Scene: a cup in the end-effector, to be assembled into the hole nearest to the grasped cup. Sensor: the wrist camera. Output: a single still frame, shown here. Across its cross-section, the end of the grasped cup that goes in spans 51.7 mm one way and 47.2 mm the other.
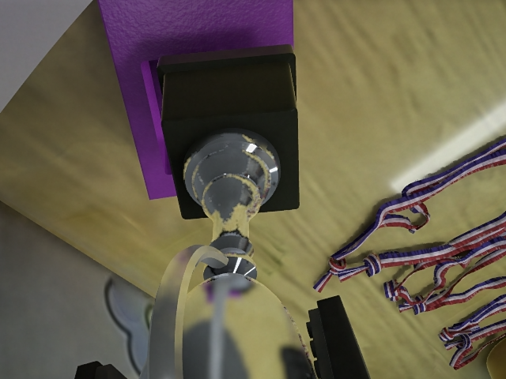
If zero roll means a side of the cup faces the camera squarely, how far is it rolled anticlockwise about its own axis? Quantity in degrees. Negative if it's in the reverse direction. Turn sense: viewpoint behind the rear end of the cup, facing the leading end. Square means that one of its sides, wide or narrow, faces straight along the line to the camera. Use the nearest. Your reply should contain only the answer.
3.3
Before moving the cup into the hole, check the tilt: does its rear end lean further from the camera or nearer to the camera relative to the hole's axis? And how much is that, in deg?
0.1 deg further
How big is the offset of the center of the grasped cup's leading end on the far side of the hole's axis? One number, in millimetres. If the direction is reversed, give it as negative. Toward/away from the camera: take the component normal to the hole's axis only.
-14.2
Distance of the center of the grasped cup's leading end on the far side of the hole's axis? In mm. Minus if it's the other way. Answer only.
-14.2
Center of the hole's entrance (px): (213, 115)
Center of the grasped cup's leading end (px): (232, 114)
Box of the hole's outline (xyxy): [139, 45, 274, 175]
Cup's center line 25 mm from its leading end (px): (234, 151)
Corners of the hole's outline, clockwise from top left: (139, 61), (269, 45), (274, 159), (165, 175)
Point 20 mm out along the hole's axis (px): (217, 139)
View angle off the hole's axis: 29.5 deg
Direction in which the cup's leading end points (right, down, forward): [-0.06, -0.63, 0.78]
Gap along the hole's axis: 27.5 mm
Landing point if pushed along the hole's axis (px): (225, 82)
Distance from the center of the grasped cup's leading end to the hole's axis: 16.2 mm
